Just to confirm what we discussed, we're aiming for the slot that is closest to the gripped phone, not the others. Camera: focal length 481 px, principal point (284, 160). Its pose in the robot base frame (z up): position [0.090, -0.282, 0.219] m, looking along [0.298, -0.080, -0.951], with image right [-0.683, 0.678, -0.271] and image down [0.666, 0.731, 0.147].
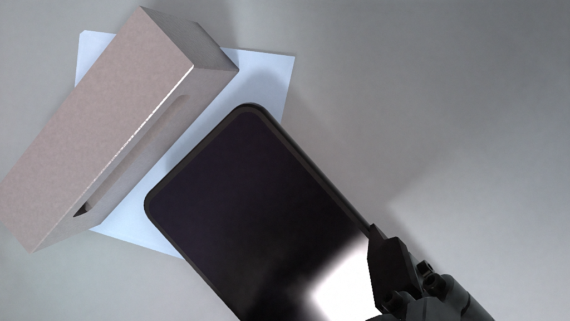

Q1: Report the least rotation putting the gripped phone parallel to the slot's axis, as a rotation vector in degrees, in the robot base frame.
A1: [5, 0, 2]
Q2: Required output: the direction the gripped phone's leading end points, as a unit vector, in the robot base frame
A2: [-0.04, -1.00, 0.08]
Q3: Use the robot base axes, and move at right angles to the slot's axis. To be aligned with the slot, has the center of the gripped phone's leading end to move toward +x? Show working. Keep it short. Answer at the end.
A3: Move to the right ≈ -20.4 mm, along [-0.88, 0.00, -0.47]
Move away from the viewer ≈ -0.6 mm, along [0.47, 0.00, -0.88]
x: -20.4 × -0.88 + -0.6 × 0.47 = 17.7 mm
Answer: yes
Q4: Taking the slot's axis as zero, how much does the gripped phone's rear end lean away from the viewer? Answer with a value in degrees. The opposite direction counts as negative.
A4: 5
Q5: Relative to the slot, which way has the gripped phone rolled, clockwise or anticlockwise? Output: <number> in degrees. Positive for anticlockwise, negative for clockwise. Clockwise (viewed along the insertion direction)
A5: -1
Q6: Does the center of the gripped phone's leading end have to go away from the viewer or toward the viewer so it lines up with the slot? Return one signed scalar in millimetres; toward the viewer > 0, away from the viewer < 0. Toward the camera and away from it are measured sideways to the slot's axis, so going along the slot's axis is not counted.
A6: 0.6
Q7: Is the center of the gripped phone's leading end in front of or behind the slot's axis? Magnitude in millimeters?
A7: behind, 0.6 mm
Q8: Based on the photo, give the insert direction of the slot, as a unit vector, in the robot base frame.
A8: [0.00, -1.00, 0.00]
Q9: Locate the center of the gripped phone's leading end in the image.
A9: (191, 150)
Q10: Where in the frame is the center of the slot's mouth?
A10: (130, 158)
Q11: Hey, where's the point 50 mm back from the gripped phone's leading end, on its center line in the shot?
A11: (272, 240)
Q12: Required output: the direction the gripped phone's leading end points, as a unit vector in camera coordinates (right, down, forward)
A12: [-0.67, -0.74, -0.01]
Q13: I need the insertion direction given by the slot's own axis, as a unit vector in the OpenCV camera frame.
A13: [-0.68, -0.73, 0.08]
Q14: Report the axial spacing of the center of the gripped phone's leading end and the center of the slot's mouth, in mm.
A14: 13.8 mm
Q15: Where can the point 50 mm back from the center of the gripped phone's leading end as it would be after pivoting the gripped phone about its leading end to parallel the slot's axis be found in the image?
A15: (273, 240)
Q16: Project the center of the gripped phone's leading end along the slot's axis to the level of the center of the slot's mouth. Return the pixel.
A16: (169, 126)
